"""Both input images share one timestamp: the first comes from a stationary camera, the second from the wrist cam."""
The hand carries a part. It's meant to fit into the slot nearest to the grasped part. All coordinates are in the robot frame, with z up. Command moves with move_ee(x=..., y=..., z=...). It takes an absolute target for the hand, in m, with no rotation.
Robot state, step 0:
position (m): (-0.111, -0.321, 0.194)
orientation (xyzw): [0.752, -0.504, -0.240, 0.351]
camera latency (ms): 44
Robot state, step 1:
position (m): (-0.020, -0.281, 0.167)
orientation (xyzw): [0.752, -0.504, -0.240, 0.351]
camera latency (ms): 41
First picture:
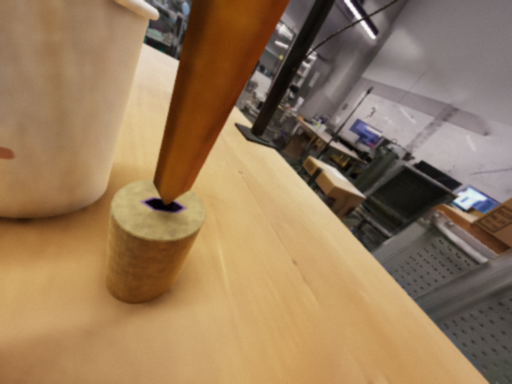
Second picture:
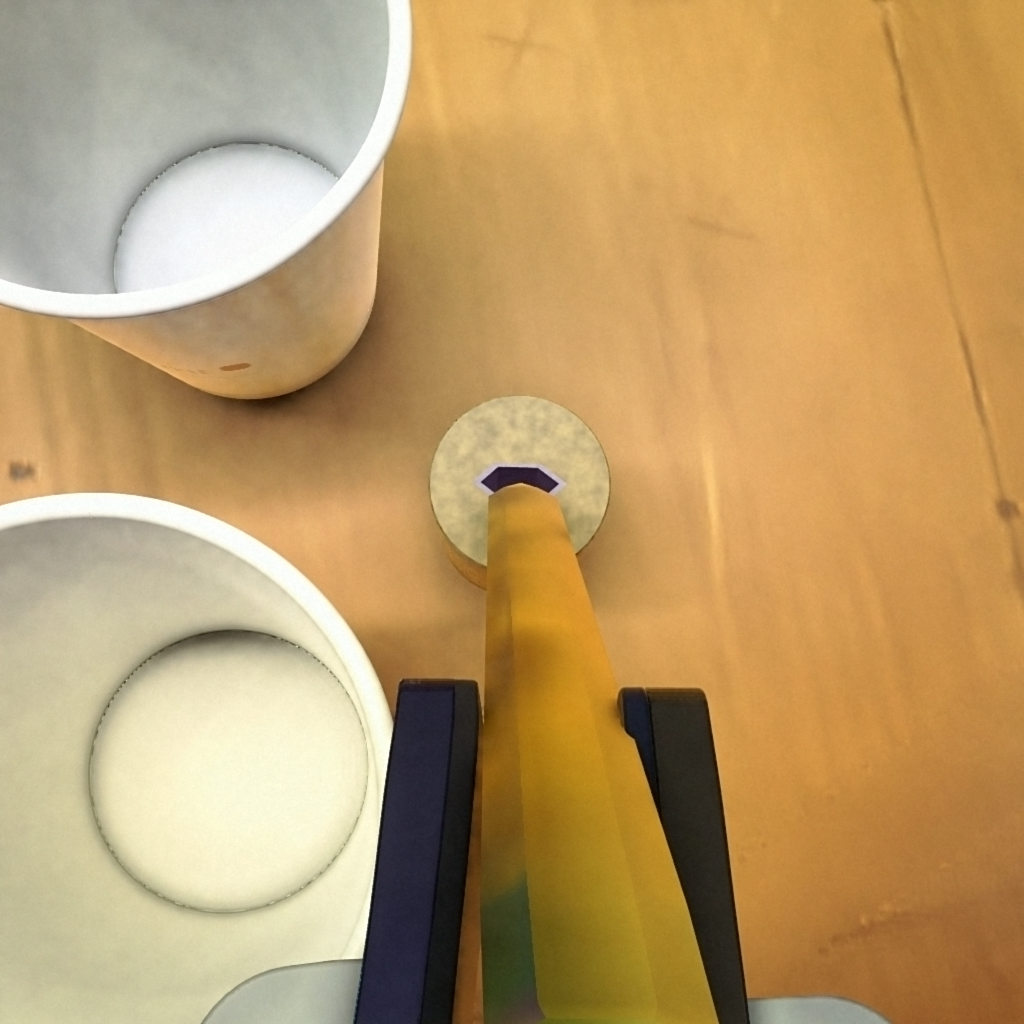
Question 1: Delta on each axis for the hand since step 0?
(0.091, 0.040, -0.027)
